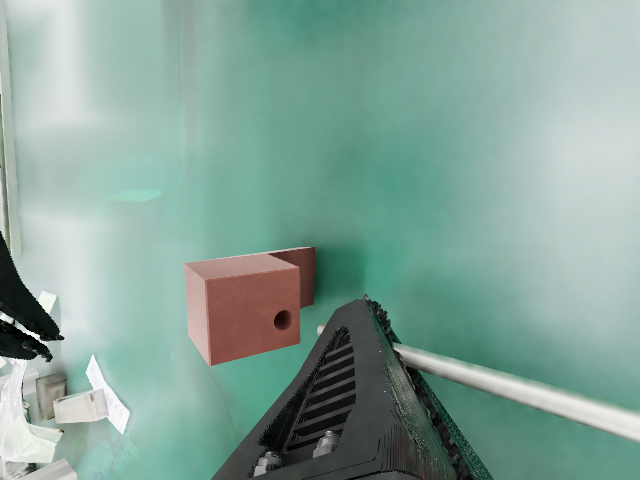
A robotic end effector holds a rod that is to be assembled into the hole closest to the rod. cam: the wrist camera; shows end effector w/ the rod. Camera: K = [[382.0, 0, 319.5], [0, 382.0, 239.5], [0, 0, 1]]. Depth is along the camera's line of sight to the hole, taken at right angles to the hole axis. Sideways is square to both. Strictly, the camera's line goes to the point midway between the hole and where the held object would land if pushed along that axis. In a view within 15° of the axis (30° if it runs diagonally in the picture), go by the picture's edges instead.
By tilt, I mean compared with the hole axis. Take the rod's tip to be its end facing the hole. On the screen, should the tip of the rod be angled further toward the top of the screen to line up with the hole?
Yes

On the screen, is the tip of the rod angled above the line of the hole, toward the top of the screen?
No

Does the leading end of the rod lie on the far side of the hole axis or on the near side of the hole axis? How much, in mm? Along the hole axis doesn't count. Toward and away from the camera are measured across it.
far side, 14 mm
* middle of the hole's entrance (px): [283, 320]
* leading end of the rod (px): [322, 330]
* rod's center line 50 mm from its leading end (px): [408, 356]
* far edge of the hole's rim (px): [290, 325]
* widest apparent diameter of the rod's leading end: 14 px
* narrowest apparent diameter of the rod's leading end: 12 px
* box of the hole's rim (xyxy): [273, 309, 292, 330]
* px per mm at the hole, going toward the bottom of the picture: 2.4
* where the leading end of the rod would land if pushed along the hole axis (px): [312, 324]
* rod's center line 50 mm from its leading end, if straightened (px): [406, 383]
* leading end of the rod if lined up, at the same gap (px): [292, 326]
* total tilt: 10°
